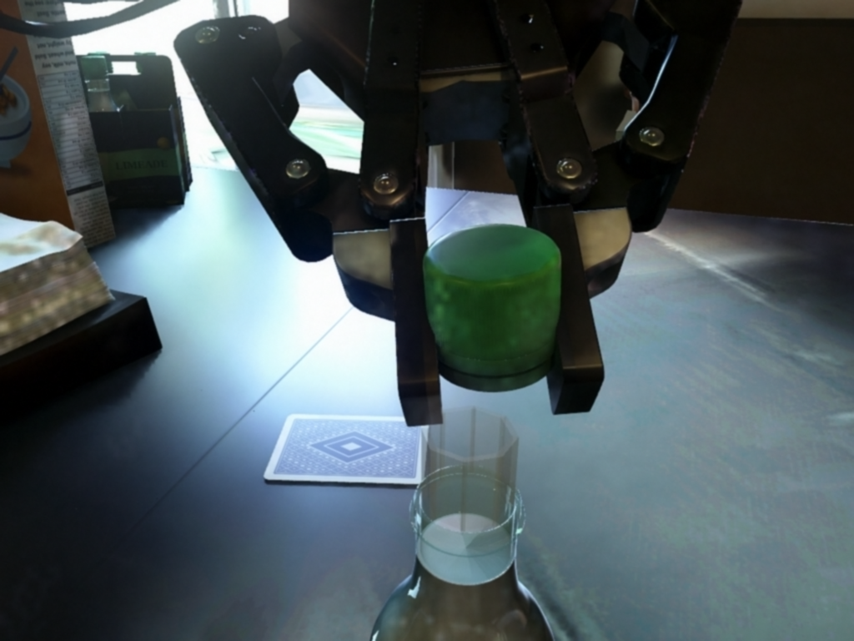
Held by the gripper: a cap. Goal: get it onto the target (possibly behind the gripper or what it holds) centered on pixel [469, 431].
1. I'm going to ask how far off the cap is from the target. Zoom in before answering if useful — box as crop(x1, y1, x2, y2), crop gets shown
crop(270, 110, 650, 490)
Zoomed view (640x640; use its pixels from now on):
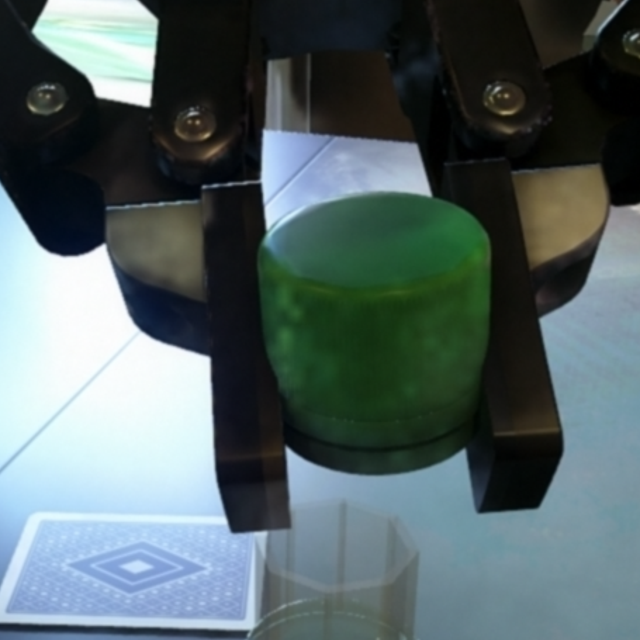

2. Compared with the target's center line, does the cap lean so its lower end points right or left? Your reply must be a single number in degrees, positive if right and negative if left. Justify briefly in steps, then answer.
Lower end at (377, 410)
20 mm back along its center line: (372, 260)
If it were straight, that would be at (384, 251)
The difference has a component of 11.4 px left
At about 9.19 px/mm, that's 11.4 / 9.19 = 1.2 mm
Its tail end leans asin(1.2 / 20) = 3° that way, so its lower end points right
Answer: 3

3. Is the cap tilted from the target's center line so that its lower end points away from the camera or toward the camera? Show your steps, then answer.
Lower end at (377, 410)
20 mm back along its center line: (372, 260)
If it were straight, that would be at (384, 251)
The difference has a component of 7.6 px toward the camera
At about 3.38 px/mm, that's 7.6 / 3.38 = 2.2 mm
Its tail end leans asin(2.2 / 20) = 6° that way, so its lower end points away from the camera
Answer: away

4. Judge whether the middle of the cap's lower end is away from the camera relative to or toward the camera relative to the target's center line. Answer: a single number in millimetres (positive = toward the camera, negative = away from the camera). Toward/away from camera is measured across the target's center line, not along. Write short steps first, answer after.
Lower end at (377, 410), target at (336, 541)
Gap along the axis ≈ 19.3 mm
Pushed straight on, it lands at (371, 545)
Its miss has a component of 2.1 px toward the camera
Scale that way ≈ 4.69 px/mm
Offset = 2.1 / 4.69 = 0.4 mm
Answer: 0.4

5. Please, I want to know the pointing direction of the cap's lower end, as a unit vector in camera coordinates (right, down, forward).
[0.08, 0.84, 0.54]

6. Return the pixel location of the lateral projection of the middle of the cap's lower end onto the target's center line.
(340, 407)
